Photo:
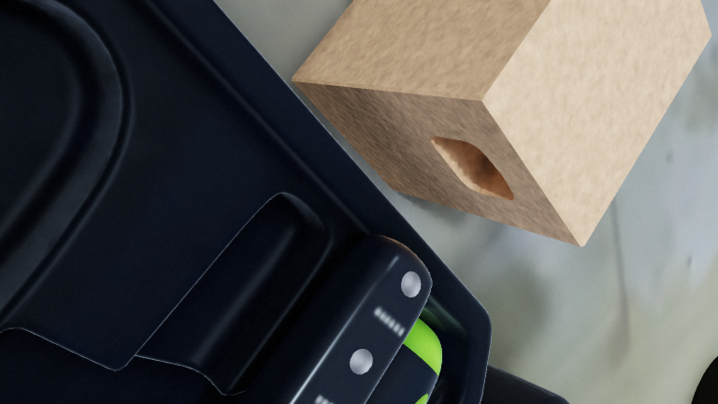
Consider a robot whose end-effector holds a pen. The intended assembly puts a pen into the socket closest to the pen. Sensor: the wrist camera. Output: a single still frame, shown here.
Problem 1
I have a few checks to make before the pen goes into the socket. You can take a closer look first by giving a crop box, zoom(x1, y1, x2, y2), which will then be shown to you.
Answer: zoom(230, 14, 620, 404)
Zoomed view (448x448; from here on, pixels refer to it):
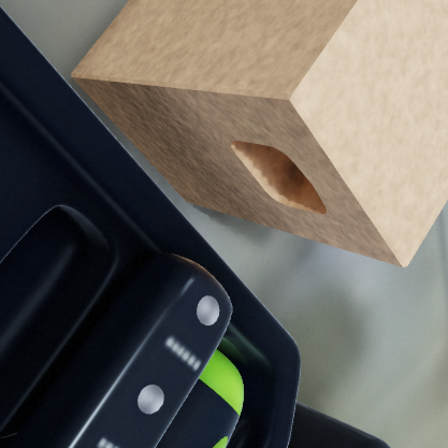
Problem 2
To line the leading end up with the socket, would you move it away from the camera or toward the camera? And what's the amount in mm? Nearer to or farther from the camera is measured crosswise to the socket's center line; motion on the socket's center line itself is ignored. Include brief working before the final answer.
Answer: Leading end at x=202, y=270, socket at x=279, y=178
Gap along the axis ≈ 20.1 mm
Pushed straight in, it lands at x=273, y=166
Its miss has a component of 5.8 px toward the camera
Scale that way ≈ 2.34 px/mm
Offset = 5.8 / 2.34 = 2.5 mm
Final answer: away, 2.5 mm
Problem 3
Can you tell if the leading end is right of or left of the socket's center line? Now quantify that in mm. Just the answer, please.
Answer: left, 1.9 mm
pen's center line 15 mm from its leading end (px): x=145, y=354
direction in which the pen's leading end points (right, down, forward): [0.56, -0.80, 0.22]
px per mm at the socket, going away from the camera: 2.3
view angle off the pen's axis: 78°
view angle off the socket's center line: 69°
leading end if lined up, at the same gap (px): x=210, y=280
